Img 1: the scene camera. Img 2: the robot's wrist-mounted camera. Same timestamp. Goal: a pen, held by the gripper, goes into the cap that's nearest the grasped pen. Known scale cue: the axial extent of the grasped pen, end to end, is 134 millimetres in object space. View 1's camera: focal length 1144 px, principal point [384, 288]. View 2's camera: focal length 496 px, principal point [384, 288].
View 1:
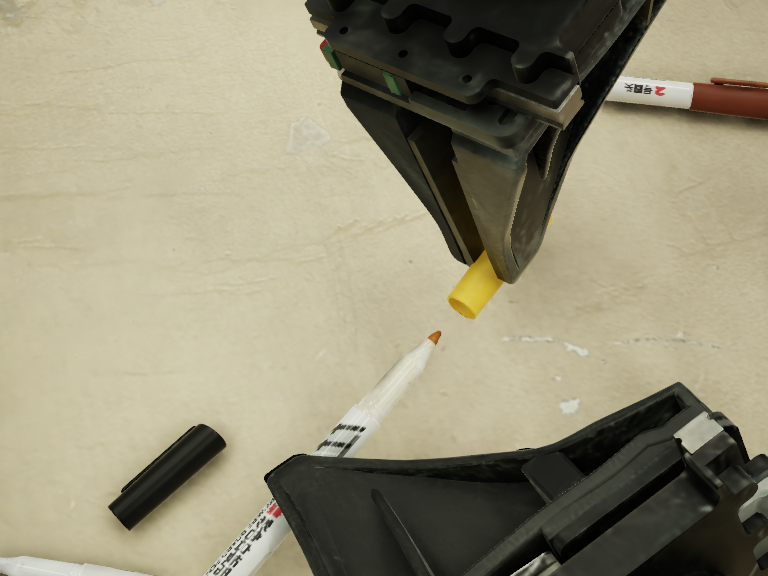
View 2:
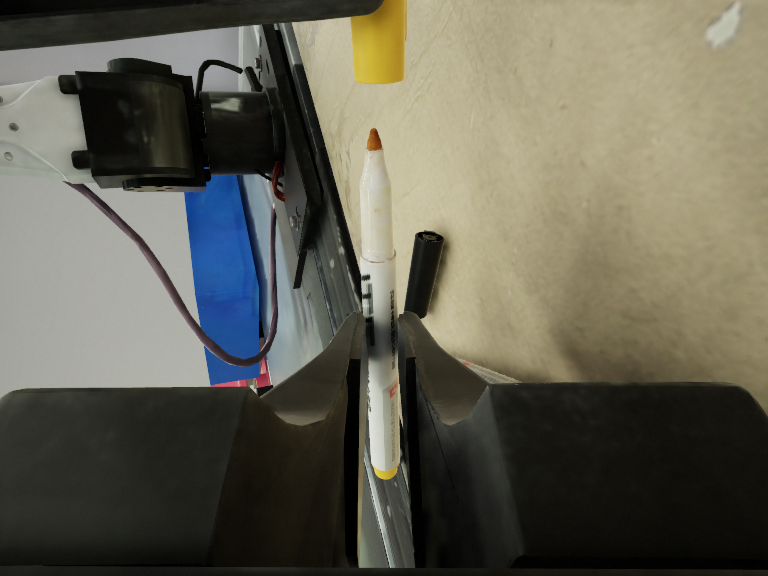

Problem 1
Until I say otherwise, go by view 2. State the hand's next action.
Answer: Swing the pen's rear end 4 degrees towards the camera, pivoting on its leading end. Move the pen 1.8 mm right. Then push it straight in.

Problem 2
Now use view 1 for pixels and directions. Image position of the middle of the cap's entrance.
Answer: [461, 308]

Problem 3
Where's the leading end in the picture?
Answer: [440, 331]

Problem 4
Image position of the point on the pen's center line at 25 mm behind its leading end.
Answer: [386, 393]

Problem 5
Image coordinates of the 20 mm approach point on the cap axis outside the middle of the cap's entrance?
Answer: [422, 358]

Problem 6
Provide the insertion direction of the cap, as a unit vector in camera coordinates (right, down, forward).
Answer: [0.60, -0.75, 0.28]

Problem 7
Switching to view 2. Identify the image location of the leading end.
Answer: [373, 128]

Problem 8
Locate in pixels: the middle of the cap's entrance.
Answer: [379, 79]

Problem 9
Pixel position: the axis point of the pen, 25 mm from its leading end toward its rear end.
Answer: [377, 224]

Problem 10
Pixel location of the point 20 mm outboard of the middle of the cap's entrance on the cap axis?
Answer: [382, 168]

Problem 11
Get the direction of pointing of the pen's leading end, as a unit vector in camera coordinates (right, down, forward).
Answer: [-0.02, -0.80, -0.60]

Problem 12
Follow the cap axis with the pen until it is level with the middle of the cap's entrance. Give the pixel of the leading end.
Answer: [371, 80]

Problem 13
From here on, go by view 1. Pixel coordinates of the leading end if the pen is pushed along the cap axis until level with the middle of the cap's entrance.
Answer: [460, 305]
